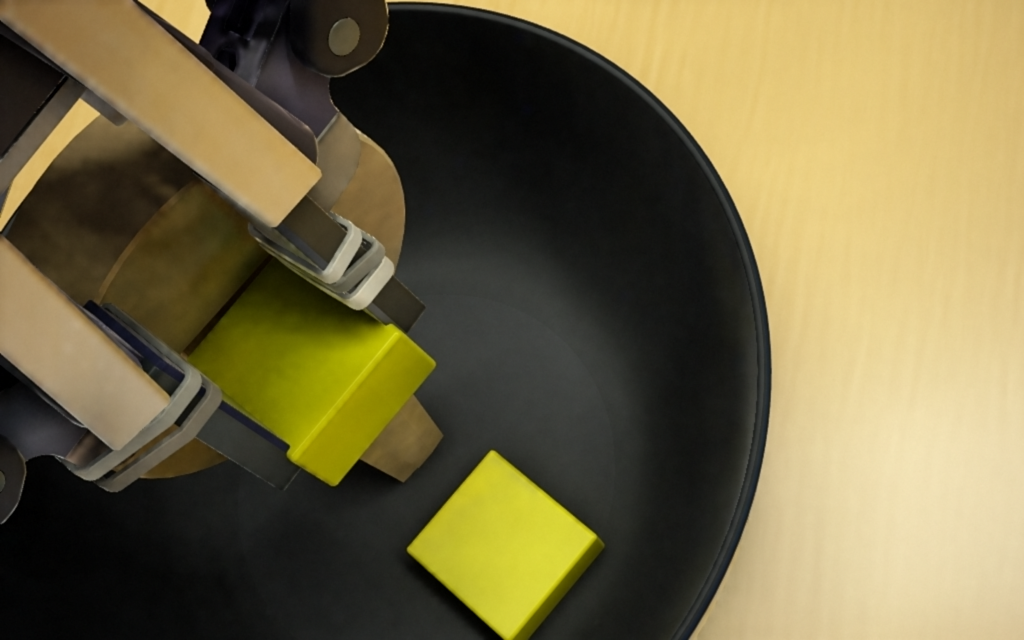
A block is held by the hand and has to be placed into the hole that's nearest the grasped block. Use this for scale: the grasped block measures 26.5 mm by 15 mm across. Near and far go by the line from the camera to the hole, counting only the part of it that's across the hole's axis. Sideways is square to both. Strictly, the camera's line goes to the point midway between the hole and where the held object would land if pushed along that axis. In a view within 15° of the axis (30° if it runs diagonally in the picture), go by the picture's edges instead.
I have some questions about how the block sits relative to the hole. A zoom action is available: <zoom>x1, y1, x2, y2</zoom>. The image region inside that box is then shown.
<zoom>80, 190, 450, 560</zoom>
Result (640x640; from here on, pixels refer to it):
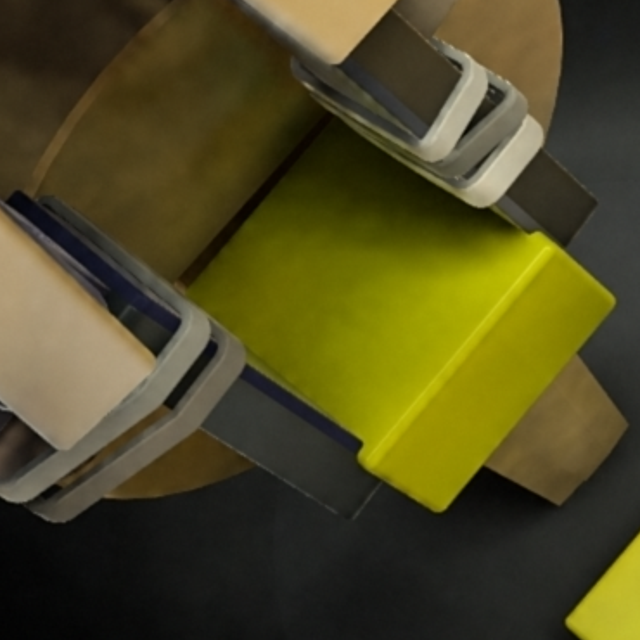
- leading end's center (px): (307, 218)
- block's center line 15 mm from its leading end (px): (400, 299)
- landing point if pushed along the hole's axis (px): (292, 206)
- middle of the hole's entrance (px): (300, 210)
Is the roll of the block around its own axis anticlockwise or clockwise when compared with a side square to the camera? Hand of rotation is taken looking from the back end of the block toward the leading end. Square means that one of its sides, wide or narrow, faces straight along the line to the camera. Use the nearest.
anticlockwise
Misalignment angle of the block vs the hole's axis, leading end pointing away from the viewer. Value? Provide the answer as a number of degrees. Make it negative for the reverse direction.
4
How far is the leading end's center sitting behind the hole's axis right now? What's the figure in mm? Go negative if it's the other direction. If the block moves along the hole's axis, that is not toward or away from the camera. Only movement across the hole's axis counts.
-1.5
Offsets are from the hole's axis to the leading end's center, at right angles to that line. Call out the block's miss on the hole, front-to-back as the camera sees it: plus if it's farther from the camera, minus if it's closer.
-1.5 mm
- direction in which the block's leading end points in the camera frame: [-0.69, -0.52, 0.51]
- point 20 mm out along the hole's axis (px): (431, 324)
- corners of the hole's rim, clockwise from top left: (359, 75), (421, 140), (244, 339), (170, 286)
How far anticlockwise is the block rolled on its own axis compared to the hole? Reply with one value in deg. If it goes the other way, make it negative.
2
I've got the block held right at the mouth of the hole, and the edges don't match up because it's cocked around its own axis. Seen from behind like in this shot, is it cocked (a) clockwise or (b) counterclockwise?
b
